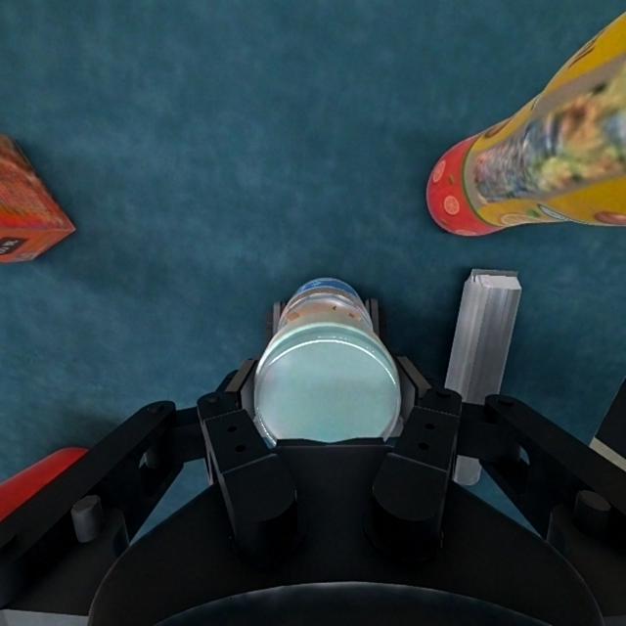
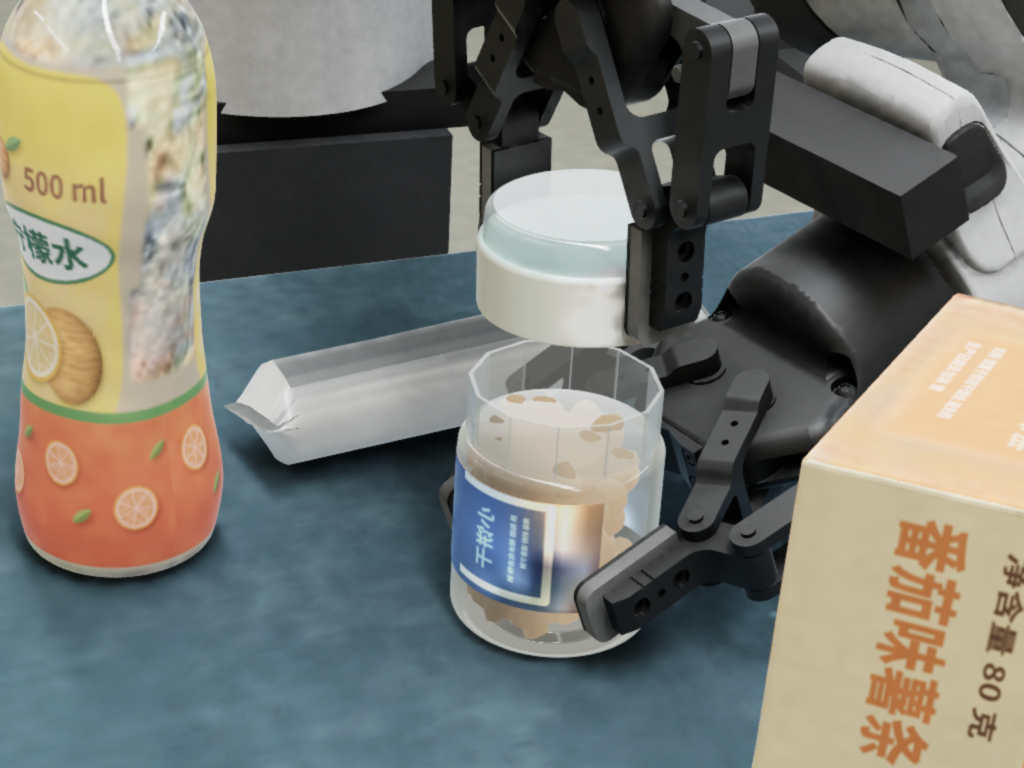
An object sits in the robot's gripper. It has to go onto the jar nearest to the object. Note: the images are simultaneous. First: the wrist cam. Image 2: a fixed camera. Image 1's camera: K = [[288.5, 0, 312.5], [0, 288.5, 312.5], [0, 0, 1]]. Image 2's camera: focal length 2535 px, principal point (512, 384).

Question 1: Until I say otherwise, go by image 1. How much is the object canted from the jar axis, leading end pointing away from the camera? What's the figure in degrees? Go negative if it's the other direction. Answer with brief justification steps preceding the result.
Leading end at (325, 373)
30 mm back along its center line: (327, 403)
If it were straight, that would be at (325, 404)
The difference has a component of 1.0 px towards the camera
At about 2.09 px/mm, that's 1.0 / 2.09 = 0.5 mm
Its tail end leans asin(0.5 / 30) = 1° that way, so its leading end points away from the camera
=> 1
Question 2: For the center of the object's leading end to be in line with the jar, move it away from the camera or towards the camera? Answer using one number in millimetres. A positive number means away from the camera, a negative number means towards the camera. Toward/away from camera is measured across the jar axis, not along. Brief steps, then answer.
Image 1: leading end at (325, 373), jar at (324, 346)
Image 2: leading end at (585, 301), jar at (565, 380)
Let g be the gap along the axis, d the offset away from image 1's camera, and s the offset to the right in image 1
s ≈ 0.4 mm
In image 1 it looks 14.7 mm out along the axis: 0.34 g + 0.94 d = 14.7
In image 2 it looks 24.9 mm out along the axis: 0.89 g + 0.27 d + 0.36 s = 24.9
Solving: g = 25.9 mm, d = 6.3 mm
=> -6.3
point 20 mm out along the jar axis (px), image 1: (324, 358)
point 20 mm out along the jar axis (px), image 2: (569, 323)
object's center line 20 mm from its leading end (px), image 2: (587, 241)
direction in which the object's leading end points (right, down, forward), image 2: [-0.02, 0.90, 0.44]
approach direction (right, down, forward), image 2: [-0.04, 0.89, 0.46]
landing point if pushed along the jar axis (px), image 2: (581, 375)
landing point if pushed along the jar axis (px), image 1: (325, 355)
